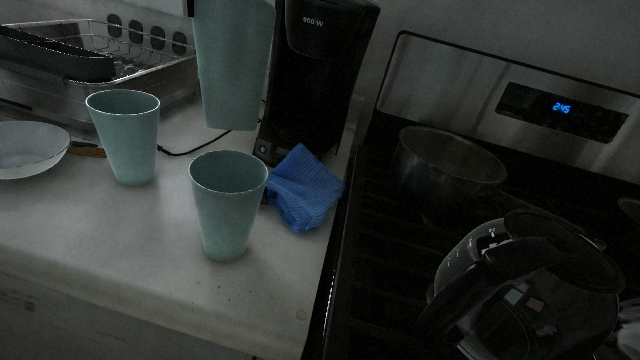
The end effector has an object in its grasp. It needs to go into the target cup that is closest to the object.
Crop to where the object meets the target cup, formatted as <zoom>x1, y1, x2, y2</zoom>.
<zoom>70, 0, 350, 280</zoom>
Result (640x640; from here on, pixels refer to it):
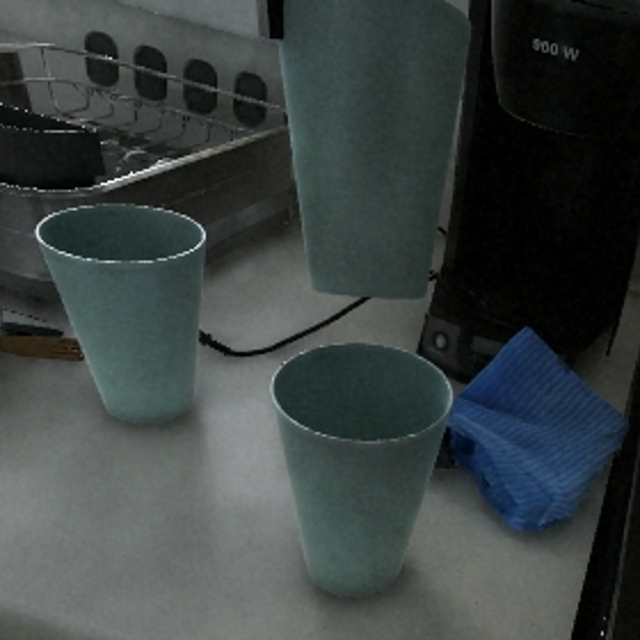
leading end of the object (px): (369, 294)
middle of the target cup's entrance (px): (365, 387)
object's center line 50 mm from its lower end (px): (371, 191)
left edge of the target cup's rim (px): (274, 382)
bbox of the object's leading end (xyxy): [310, 289, 425, 299]
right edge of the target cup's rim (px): (450, 393)
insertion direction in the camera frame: [-0.22, 0.80, 0.55]
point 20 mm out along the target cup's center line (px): (367, 354)
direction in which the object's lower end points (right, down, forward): [-0.08, 0.98, 0.20]
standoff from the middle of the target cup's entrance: 39.1 mm
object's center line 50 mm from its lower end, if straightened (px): (374, 197)
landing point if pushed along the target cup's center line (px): (365, 360)
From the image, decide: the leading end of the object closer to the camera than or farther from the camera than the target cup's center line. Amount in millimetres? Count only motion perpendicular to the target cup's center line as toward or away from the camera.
farther, 26.3 mm
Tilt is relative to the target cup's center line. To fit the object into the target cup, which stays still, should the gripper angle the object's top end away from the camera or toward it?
Angle the top end 24 degrees toward the camera.
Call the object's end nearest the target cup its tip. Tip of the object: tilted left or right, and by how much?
Right by 2°
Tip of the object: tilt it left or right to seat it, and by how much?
Left by 2°
